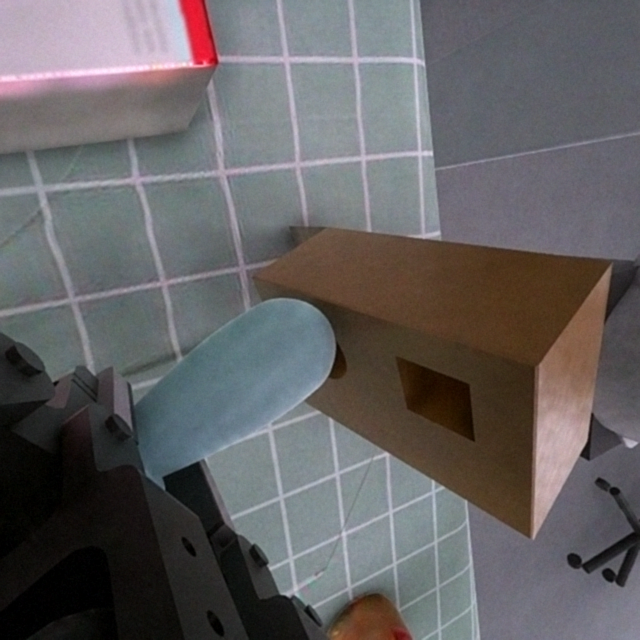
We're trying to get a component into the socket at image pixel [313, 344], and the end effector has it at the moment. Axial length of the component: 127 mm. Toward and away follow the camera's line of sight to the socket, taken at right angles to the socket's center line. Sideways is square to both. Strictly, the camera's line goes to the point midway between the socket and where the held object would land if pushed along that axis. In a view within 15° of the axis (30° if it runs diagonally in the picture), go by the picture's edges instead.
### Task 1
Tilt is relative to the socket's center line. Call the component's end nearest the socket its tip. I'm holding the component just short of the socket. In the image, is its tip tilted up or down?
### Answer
Down
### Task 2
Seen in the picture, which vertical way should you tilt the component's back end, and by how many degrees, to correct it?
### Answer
Down, 3.7°
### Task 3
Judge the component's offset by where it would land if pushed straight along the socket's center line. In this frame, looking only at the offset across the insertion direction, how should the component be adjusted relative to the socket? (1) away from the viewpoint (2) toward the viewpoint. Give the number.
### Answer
1
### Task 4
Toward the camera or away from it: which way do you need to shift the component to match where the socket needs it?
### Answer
Away
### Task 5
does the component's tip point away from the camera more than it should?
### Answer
no
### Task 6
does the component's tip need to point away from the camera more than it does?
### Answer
yes
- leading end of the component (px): [323, 320]
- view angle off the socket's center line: 65.2°
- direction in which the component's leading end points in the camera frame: [0.76, -0.53, 0.37]
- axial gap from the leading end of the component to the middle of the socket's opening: 1.6 mm
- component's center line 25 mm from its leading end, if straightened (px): [263, 369]
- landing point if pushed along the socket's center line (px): [327, 318]
